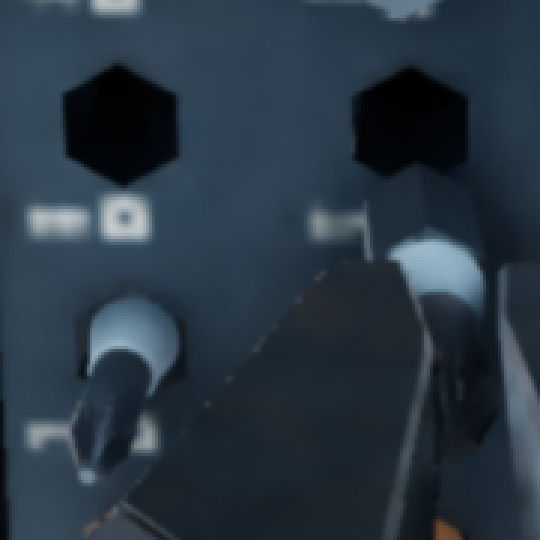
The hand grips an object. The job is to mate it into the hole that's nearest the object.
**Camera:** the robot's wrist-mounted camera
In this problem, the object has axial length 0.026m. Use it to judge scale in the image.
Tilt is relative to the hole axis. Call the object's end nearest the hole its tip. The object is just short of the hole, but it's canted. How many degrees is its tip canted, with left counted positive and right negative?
+6°

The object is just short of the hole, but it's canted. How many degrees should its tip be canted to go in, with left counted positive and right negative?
-6°

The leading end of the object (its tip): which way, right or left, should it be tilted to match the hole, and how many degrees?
Right, 6°

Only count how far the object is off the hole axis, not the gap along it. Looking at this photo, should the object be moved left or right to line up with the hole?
It should be moved left.

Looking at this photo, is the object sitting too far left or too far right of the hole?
It's sitting too far right.

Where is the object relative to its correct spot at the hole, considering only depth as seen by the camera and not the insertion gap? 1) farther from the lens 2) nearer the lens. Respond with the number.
1

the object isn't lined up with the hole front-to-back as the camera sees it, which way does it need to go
forward, toward the camera

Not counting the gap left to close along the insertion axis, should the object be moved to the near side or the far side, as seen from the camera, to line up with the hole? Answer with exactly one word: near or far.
near
